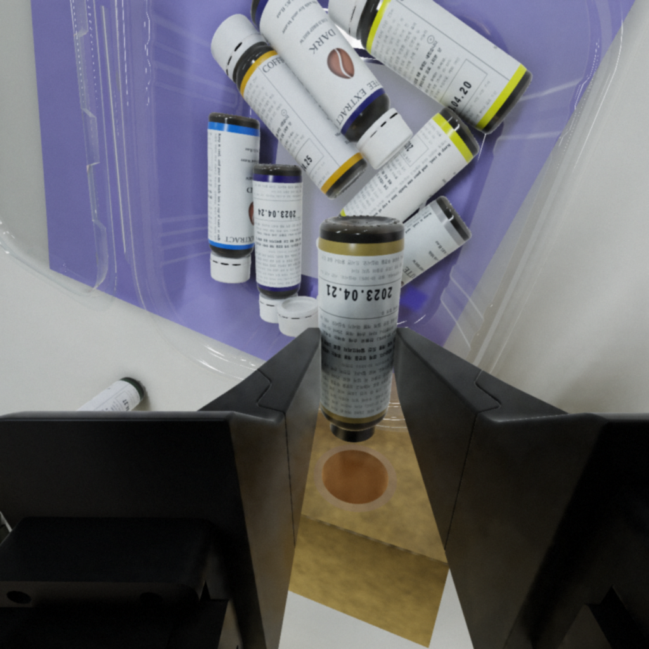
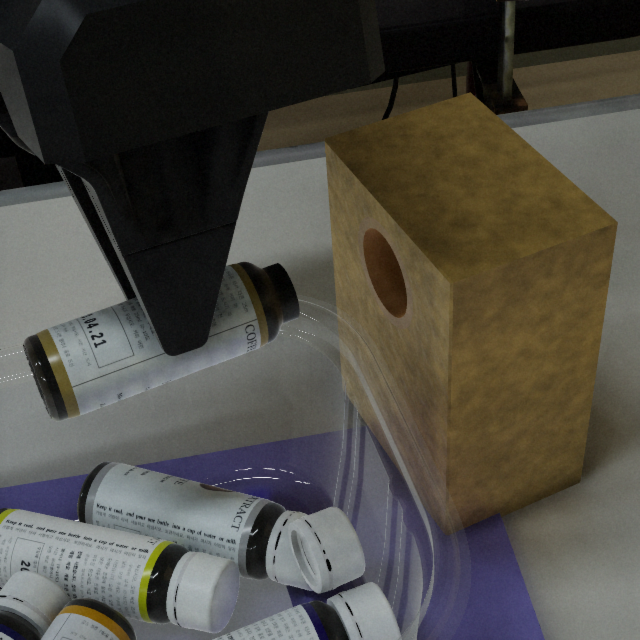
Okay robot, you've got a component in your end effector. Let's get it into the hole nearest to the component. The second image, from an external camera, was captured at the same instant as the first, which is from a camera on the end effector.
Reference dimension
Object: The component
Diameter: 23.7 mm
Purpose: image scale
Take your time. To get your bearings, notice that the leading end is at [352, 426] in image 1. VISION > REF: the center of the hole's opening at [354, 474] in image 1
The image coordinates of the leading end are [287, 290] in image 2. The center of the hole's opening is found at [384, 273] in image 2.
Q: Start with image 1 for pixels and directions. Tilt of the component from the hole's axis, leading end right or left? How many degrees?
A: 1° right
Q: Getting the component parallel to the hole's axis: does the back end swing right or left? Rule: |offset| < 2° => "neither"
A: neither
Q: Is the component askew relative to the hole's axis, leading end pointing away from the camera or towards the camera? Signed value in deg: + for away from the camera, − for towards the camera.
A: 0
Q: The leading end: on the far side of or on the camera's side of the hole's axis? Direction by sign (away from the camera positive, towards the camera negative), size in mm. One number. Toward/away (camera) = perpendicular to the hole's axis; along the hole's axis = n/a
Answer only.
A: -6.3
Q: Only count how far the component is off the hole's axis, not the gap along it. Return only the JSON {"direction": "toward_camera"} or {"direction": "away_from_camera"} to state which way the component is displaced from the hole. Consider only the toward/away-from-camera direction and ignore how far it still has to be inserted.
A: {"direction": "toward_camera"}
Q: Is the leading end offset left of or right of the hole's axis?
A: Left
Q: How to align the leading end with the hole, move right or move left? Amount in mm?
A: 1.9 mm right
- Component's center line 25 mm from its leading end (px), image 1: [355, 364]
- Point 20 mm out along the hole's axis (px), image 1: [357, 435]
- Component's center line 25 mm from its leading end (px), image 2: [201, 322]
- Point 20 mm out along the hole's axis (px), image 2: [320, 296]
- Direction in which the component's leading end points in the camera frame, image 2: [0.90, -0.34, 0.28]
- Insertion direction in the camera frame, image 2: [0.90, -0.33, 0.27]
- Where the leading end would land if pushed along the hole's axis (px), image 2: [384, 256]
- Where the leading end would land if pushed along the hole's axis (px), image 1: [349, 487]
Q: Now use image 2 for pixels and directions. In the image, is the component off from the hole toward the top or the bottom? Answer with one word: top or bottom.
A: top
